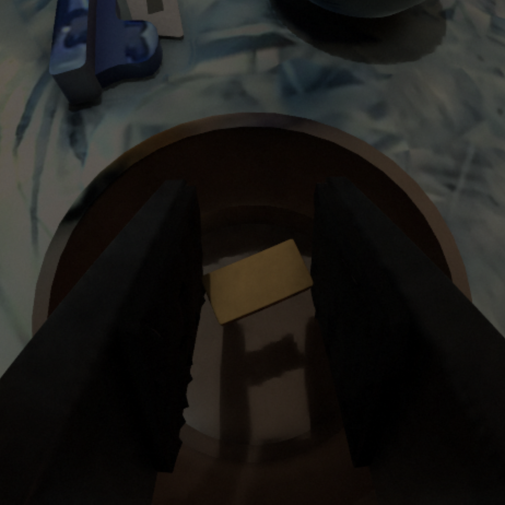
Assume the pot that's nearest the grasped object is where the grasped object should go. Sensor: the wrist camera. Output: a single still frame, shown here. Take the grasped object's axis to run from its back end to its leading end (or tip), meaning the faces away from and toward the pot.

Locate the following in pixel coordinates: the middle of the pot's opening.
(251, 321)
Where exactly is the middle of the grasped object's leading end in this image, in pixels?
(256, 285)
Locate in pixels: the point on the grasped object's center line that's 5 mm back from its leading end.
(257, 281)
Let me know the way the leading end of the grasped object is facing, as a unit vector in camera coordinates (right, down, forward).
[0.02, 0.38, 0.92]
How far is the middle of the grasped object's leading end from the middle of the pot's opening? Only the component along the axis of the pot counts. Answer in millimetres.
Can't tell exactly from nearly end-on: probably 0 to 3 mm. A look from the side would settle it.
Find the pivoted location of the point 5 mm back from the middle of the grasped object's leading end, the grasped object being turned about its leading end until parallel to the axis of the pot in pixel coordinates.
(256, 281)
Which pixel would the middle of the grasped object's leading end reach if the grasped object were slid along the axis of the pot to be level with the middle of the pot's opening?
(256, 286)
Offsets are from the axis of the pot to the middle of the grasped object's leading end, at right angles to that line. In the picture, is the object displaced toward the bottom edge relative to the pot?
No
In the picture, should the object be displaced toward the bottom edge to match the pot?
Yes
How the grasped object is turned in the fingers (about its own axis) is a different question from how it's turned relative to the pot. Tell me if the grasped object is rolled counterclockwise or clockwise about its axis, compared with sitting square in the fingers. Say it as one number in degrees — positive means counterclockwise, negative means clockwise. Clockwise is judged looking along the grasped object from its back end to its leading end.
+22
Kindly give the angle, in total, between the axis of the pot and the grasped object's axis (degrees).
1°
